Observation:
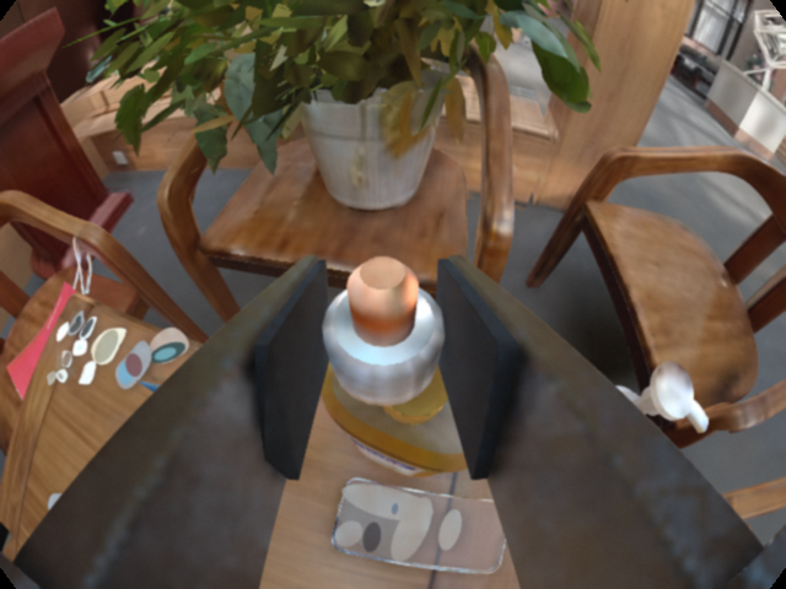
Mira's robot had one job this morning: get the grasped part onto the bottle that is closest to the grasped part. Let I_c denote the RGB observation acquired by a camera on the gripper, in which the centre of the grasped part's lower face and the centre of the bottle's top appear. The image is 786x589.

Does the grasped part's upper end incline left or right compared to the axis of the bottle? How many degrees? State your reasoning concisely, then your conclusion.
Leading end at (384, 356)
30 mm back along its center line: (382, 291)
If it were straight, that would be at (383, 304)
The difference has a component of 2.3 px left
At about 4.63 px/mm, that's 2.3 / 4.63 = 0.5 mm
Its upper end leans asin(0.5 / 30) = 1° that way, so its leading end points right
Answer: Left, 1°
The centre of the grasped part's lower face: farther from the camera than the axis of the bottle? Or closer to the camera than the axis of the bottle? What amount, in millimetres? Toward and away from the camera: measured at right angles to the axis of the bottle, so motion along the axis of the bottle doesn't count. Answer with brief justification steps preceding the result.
Leading end at (384, 356), bottle at (415, 379)
Gap along the axis ≈ 14.5 mm
Pushed straight on, it lands at (385, 372)
Its miss has a component of 3.9 px farther from the camera
Scale that way ≈ 2.83 px/mm
Offset = 3.9 / 2.83 = 1.4 mm
Answer: Farther, 1.4 mm
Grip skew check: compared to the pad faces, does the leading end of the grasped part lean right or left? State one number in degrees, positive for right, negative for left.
1
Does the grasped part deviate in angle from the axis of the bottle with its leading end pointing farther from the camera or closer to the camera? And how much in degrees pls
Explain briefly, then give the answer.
If it were straight, the grasped part would be seen about 22° from end-on
It's seen about 28° from end-on
Its upper end leans 28 - 22 = 6° farther from the camera, so its leading end points closer to the camera
Answer: Closer, 6°
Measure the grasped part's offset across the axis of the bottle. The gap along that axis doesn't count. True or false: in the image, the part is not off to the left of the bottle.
False
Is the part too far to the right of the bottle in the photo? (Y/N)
N
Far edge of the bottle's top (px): (418, 345)
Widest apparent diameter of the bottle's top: 75 px
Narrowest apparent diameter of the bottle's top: 71 px
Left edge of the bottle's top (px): (377, 375)
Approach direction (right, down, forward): [-0.01, 0.54, 0.84]
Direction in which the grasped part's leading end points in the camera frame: [-0.01, 0.63, 0.78]
